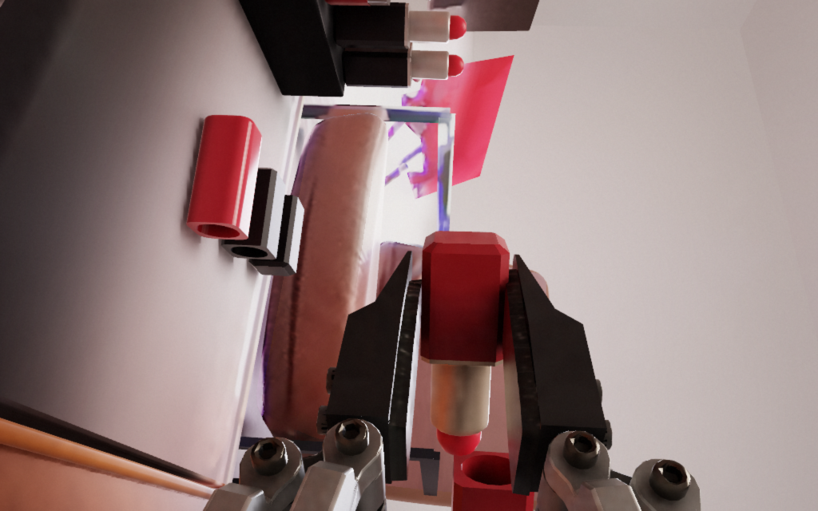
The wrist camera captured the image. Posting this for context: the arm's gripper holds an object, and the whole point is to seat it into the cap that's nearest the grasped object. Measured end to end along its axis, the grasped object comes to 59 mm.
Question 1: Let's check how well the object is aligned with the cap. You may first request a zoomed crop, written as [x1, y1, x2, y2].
[380, 280, 610, 510]
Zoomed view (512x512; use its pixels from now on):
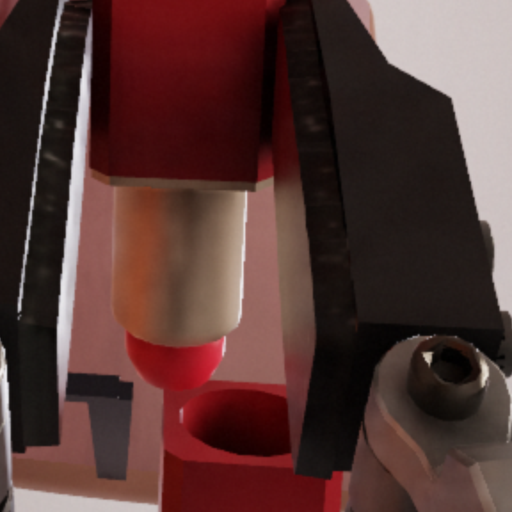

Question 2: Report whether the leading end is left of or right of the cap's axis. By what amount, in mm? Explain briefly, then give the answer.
Leading end at (173, 381), cap at (248, 421)
Gap along the axis ≈ 4.3 mm
Pushed straight in, it lands at (171, 414)
Its miss has a component of 77.4 px left
Scale that way ≈ 8.29 px/mm
Offset = 77.4 / 8.29 = 9.3 mm
Final answer: left, 9.3 mm

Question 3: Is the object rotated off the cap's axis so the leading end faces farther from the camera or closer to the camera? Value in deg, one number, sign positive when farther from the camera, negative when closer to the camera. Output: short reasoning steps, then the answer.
If it were straight, the object would be seen about 64° from end-on
It's seen about 59° from end-on
Its rear end leans 64 - 59 = 5° closer to the camera, so its leading end points farther from the camera
Final answer: +5

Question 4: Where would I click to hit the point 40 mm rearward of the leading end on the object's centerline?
(184, 68)

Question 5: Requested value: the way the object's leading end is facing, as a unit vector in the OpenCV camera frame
[-0.01, 0.97, 0.23]

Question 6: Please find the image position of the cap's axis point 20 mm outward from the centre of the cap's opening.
(258, 263)
